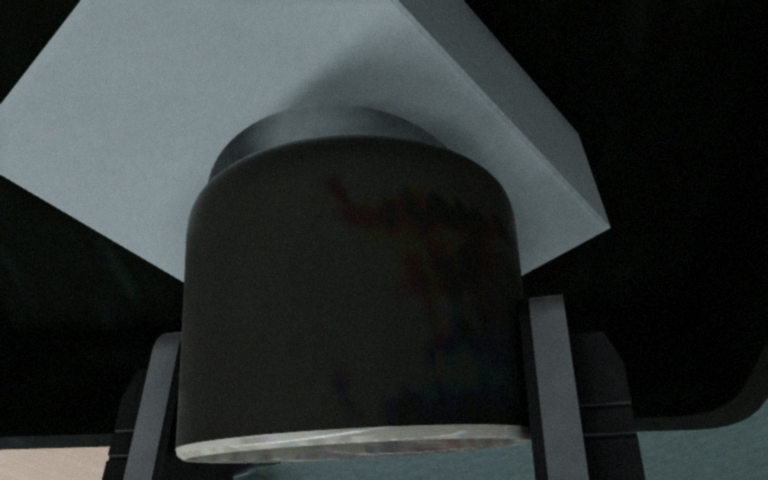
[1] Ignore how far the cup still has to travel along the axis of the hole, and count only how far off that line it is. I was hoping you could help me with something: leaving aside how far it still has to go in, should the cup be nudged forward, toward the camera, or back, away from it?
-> back

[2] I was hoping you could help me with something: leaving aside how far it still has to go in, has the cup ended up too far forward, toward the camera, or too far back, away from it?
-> forward

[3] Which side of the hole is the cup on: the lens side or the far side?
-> the lens side

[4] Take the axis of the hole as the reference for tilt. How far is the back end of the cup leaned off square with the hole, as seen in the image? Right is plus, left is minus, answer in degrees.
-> 6.0°

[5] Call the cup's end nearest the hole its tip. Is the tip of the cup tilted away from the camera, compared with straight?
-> No

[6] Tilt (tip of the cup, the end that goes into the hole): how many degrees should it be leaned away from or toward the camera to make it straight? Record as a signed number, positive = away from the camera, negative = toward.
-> 24.4°

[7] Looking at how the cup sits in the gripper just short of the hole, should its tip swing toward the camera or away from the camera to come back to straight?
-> Its tip should swing 24.4° away from the camera.

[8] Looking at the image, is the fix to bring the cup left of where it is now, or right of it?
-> The fix is to bring it left.
